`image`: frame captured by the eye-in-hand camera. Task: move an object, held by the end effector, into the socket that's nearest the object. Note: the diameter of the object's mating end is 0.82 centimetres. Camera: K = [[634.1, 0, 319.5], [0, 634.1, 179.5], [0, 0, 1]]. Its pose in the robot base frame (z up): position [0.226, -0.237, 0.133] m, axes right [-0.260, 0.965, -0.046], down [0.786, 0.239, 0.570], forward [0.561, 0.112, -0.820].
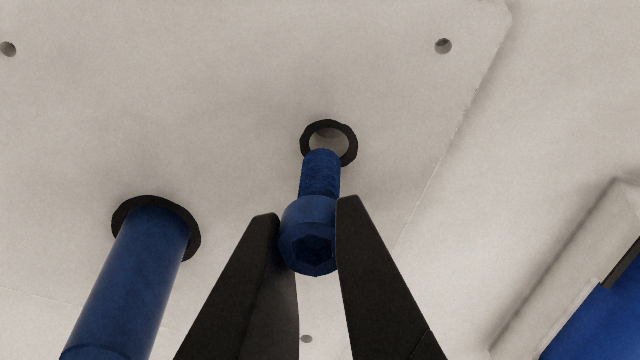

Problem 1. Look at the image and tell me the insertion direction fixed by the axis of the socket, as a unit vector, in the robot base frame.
[0.00, 0.00, -1.00]

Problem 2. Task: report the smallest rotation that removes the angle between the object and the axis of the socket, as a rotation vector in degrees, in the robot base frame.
[-1, 0, 0]

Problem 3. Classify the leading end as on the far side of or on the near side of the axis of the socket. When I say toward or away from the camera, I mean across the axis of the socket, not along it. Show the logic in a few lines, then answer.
Leading end at (321, 163), socket at (328, 145)
Gap along the axis ≈ 4.7 mm
Pushed straight in, it lands at (322, 151)
Its miss has a component of 6.4 px to the far side
Scale that way ≈ 3.89 px/mm
Offset = 6.4 / 3.89 = 1.6 mm
Final answer: Far side

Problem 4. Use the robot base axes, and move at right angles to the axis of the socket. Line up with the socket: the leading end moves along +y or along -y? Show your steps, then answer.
Move right ≈ 1.3 mm, along [-0.20, 0.98, 0.00]
Move to the far side ≈ -1.7 mm, along [0.98, 0.20, 0.00]
y: 1.3 × 0.98 + -1.7 × 0.2 = 0.9 mm
Final answer: +y

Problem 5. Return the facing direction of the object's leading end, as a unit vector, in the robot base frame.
[0.01, 0.02, -1.00]

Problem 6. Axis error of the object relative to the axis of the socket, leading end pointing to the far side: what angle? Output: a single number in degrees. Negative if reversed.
0
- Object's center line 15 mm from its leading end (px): (317, 205)
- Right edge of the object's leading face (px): (340, 164)
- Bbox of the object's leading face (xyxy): [302, 146, 340, 179]
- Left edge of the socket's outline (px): (308, 143)
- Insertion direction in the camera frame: [0.05, -0.57, 0.82]
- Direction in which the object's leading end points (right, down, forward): [0.06, -0.56, 0.82]
